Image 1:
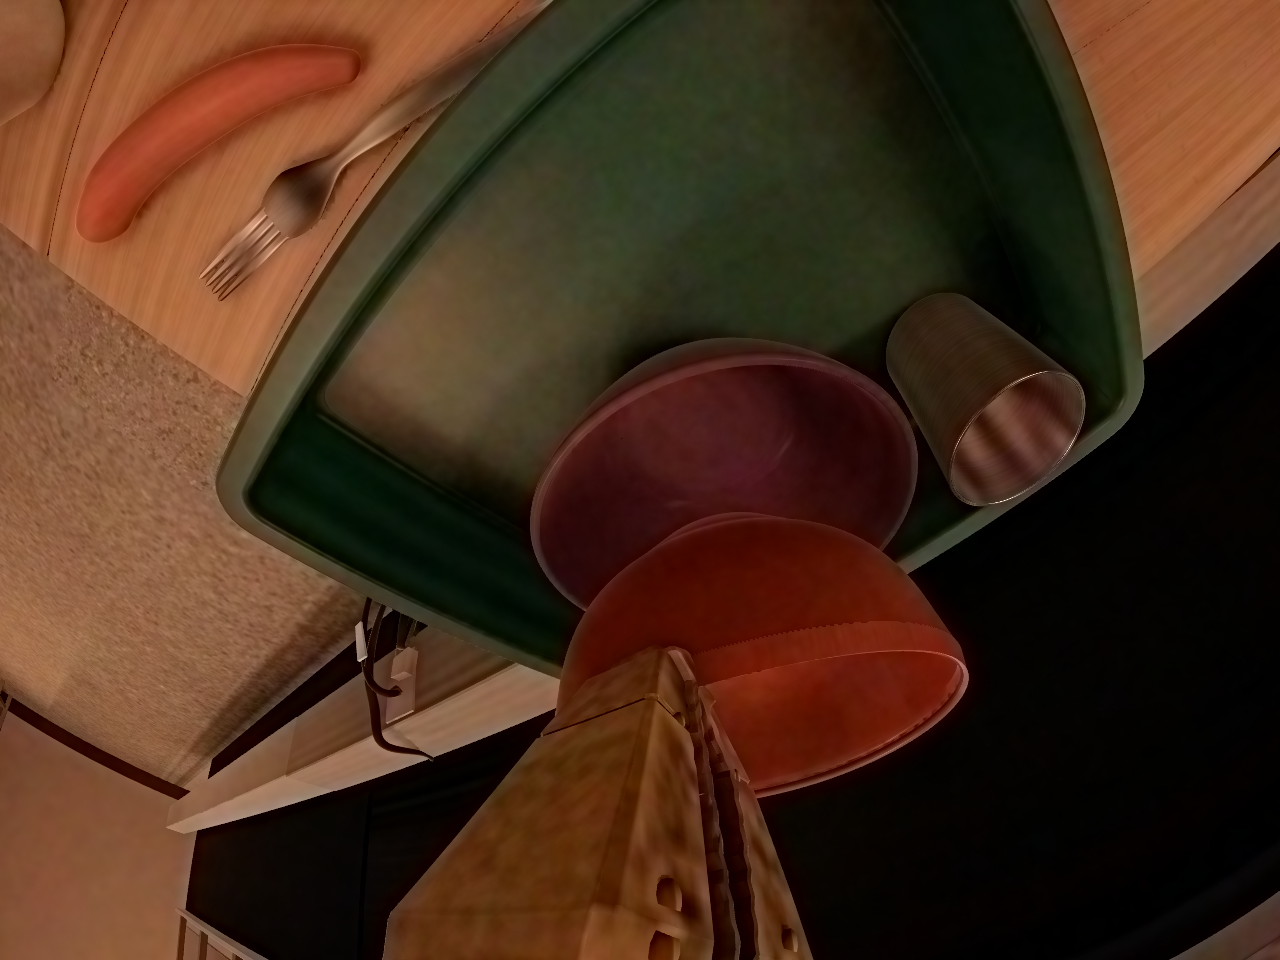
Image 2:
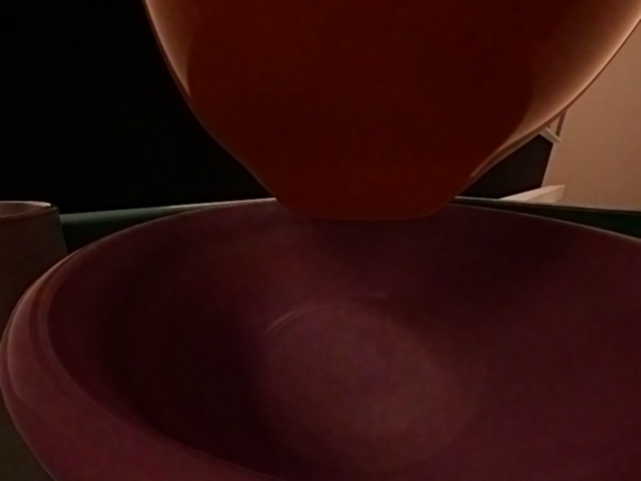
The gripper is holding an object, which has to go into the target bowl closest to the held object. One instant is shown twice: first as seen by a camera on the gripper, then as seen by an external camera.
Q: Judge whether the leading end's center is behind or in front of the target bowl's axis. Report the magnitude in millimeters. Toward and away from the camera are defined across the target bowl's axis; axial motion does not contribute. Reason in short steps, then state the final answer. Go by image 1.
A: Image 1: leading end at (724, 563), target bowl at (734, 530)
Image 2: leading end at (356, 207), target bowl at (356, 220)
Let g be the gap along the axis, d the offset away from image 1's camera, and s the offset to the right in image 1
s ≈ -6.9 mm
In image 1 it looks 11.9 mm out along the axis: 0.77 g + 0.64 d + 0.01 s = 11.9
In image 2 it looks 5.7 mm out along the axis: 0.98 g + 0.18 d - 0.08 s = 5.7
Solving: g = 2.3 mm, d = 15.9 mm
So: 15.9 mm behind
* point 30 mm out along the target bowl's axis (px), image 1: (751, 593)
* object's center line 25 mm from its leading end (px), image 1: (737, 614)
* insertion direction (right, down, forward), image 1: [-0.09, -0.68, 0.73]
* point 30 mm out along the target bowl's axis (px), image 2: (361, 132)
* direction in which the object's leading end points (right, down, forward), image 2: [0.00, 0.96, 0.28]
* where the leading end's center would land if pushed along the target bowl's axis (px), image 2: (356, 212)
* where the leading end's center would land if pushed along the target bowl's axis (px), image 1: (723, 559)
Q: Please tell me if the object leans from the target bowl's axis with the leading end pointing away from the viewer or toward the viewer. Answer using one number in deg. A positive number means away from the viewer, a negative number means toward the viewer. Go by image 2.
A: -1
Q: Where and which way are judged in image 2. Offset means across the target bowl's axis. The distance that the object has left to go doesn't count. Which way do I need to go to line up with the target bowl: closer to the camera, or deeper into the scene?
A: Closer to the camera.
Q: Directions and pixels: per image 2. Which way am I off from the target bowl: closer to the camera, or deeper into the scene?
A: Deeper into the scene.
